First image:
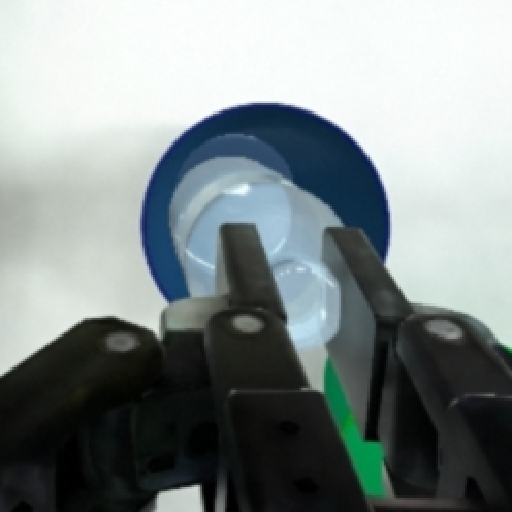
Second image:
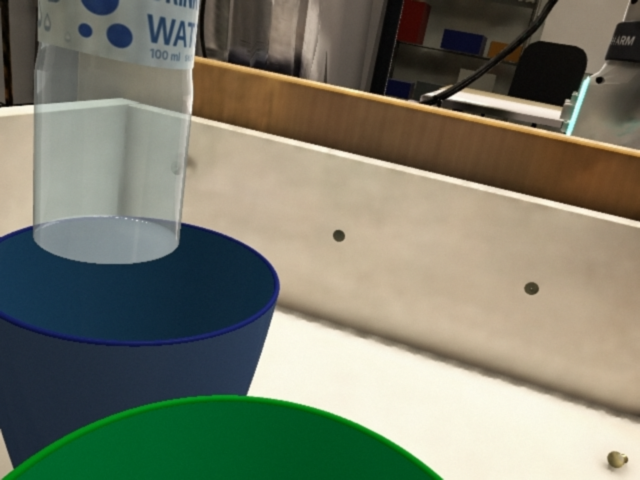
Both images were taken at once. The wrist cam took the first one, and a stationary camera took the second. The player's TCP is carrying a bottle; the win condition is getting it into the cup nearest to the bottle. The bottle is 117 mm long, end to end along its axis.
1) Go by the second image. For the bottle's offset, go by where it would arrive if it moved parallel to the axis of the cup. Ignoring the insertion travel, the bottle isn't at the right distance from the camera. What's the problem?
It's too far from the camera.

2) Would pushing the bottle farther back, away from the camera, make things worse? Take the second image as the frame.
Yes

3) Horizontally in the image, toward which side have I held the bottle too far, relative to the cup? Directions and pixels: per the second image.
The left.
